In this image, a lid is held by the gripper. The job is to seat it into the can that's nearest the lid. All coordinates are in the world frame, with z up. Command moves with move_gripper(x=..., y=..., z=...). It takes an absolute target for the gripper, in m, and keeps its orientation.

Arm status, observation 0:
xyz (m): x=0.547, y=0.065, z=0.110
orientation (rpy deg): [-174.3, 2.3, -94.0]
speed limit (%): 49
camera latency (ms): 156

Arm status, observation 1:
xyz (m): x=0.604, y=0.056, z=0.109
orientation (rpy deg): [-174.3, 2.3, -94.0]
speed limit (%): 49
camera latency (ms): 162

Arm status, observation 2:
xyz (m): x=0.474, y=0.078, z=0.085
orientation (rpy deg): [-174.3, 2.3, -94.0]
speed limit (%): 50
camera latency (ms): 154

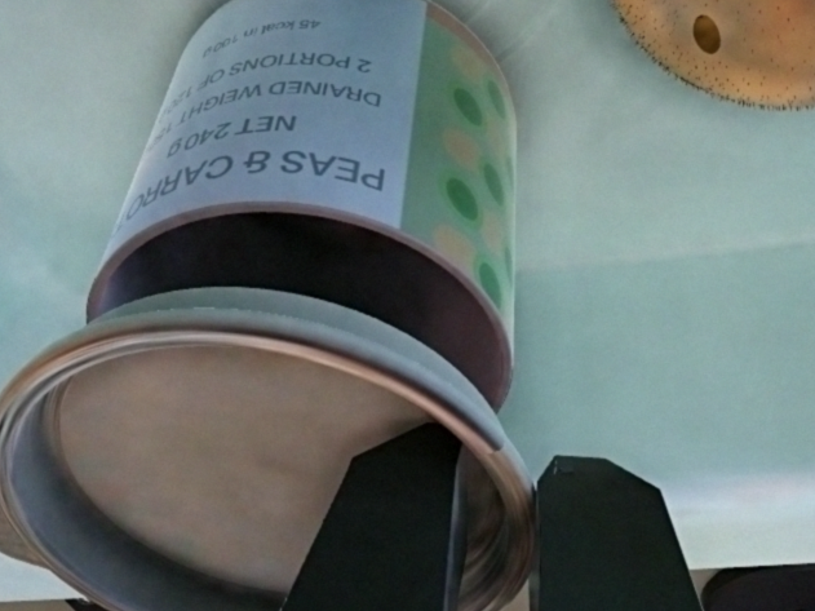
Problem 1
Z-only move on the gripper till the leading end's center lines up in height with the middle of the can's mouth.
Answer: move_gripper(x=0.474, y=0.078, z=0.060)

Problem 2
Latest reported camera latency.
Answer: 154 ms
